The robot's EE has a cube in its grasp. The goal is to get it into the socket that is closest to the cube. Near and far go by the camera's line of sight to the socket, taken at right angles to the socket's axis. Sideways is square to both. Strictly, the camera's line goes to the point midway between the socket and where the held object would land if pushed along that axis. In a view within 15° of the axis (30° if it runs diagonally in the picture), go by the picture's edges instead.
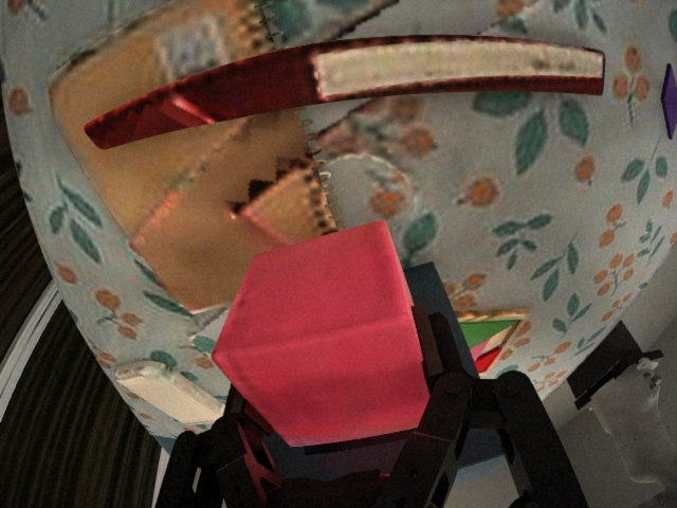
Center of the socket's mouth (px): (360, 391)
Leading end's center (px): (361, 379)
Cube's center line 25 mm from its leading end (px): (347, 348)
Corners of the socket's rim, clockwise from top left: (302, 356), (407, 331), (432, 431), (304, 455)
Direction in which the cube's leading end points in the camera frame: [0.31, 0.83, 0.47]
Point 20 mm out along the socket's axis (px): (351, 377)
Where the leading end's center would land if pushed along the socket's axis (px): (373, 402)
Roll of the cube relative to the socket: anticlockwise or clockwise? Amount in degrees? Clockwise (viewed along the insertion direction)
2° clockwise
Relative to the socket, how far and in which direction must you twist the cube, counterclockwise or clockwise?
Twist it 2° counterclockwise.
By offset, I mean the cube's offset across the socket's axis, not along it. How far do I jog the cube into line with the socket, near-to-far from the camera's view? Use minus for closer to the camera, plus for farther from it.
+10.6 mm
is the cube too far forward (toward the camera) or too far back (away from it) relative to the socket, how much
too far forward, 10.6 mm
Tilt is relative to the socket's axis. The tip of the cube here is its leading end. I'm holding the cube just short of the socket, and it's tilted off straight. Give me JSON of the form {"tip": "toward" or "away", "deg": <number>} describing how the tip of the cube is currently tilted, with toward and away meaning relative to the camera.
{"tip": "toward", "deg": 9}
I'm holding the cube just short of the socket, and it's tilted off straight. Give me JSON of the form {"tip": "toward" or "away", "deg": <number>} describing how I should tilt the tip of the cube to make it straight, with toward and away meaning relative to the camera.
{"tip": "away", "deg": 9}
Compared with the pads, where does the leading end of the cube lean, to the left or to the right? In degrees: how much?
2° left
